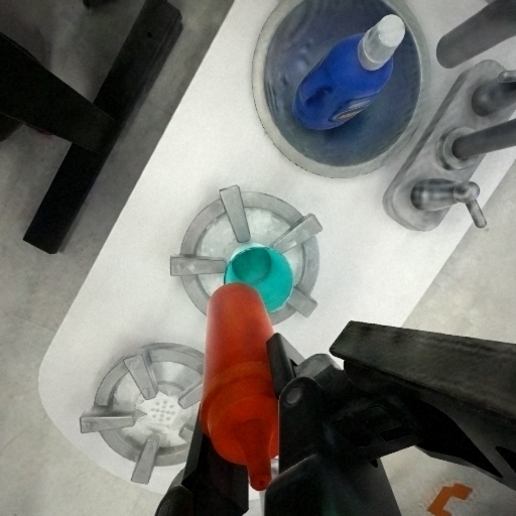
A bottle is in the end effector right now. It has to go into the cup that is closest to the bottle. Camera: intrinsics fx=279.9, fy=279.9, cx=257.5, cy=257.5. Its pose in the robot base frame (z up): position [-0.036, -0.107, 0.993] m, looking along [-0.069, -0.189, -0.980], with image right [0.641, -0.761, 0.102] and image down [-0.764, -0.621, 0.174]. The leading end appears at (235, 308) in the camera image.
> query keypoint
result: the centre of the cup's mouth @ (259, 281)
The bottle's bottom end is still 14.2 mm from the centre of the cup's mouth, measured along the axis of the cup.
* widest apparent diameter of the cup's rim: 68 px
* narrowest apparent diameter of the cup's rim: 64 px
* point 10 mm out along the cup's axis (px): (260, 285)
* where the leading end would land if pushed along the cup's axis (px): (235, 300)
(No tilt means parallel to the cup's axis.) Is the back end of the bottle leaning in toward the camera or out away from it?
away
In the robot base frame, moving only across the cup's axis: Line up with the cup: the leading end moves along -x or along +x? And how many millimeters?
21 mm +x
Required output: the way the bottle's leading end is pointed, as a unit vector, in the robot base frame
[0.03, 0.06, -1.00]
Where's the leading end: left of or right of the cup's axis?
left
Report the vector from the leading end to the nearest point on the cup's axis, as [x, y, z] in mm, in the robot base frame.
[20.8, -4.2, 0.0]
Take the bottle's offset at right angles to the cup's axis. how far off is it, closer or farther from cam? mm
farther, 10 mm
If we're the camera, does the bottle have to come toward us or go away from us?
toward us
